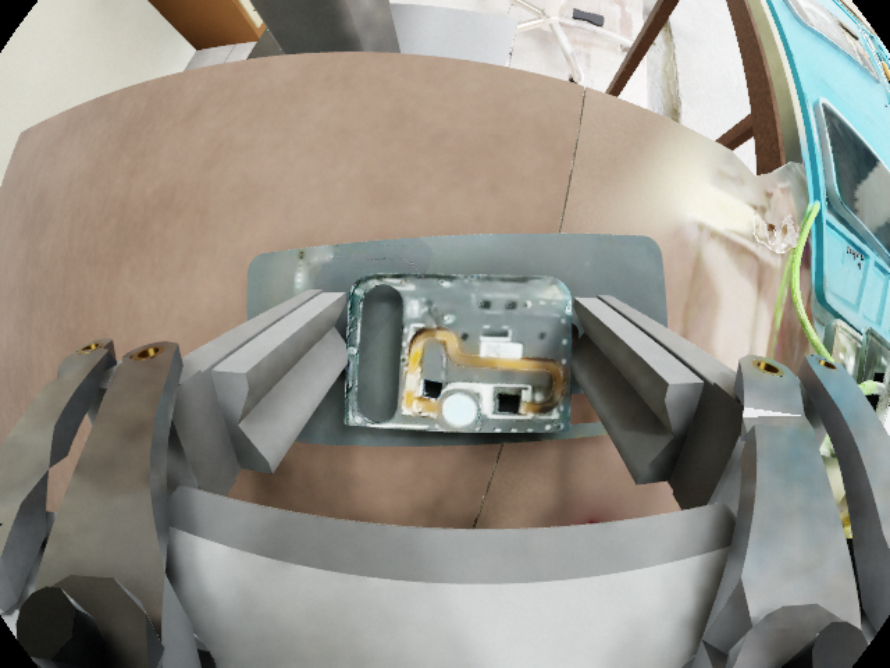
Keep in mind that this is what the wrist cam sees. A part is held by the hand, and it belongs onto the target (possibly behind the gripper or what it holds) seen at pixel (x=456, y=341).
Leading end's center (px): (458, 352)
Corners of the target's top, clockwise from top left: (246, 254), (660, 235), (667, 427), (255, 441)
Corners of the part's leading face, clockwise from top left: (350, 274), (569, 278), (568, 431), (345, 425)
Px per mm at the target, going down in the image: 3.1
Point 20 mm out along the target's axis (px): (455, 342)
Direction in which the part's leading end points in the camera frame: [0.05, 0.07, 1.00]
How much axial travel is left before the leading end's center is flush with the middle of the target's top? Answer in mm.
Hard to tell from nearly end-on: probably 4 to 17 mm. A side view would help.
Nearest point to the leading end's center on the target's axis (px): (455, 341)
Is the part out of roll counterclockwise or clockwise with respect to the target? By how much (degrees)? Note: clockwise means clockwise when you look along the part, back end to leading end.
3.5 degrees clockwise
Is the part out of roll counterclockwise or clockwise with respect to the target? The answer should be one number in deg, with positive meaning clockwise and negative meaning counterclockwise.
3.5
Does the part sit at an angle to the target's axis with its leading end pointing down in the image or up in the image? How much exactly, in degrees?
Unclear from this view: somewhere between 0.0 degrees and 40.0 degrees down. I'd look again from closer, or from another side.
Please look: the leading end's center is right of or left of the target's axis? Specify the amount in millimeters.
1 mm right
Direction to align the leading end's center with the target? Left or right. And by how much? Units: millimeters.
1 mm left
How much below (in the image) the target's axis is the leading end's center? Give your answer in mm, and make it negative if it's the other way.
3
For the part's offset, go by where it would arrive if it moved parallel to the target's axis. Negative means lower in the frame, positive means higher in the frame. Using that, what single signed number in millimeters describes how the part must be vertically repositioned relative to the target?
+3 mm
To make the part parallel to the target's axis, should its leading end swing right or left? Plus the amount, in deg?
Can't tell exactly from this view: probably between 5.0 degrees left and 35.0 degrees right. A closer look or another angle would help.
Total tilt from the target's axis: 4.2 degrees
